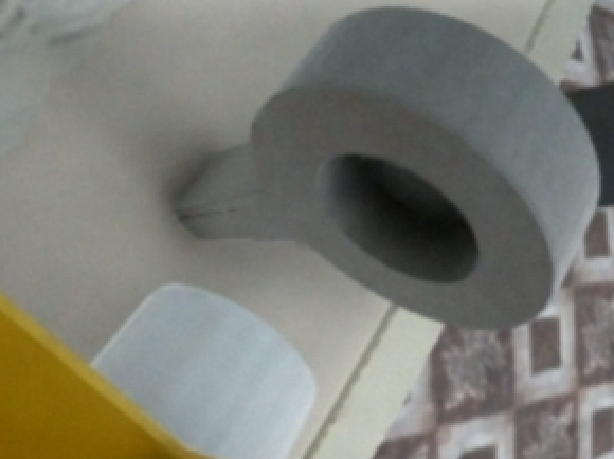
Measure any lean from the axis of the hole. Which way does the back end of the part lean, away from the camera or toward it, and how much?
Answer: Toward the camera, 5 degrees.

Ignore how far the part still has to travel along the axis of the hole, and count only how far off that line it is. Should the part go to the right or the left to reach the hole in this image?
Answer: The right

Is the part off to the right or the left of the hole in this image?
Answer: The left

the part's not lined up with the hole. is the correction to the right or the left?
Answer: to the right

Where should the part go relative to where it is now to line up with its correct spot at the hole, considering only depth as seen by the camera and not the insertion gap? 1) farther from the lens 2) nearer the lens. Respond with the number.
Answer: 1

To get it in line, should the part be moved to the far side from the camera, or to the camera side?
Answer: To the far side from the camera, 4.1 mm.
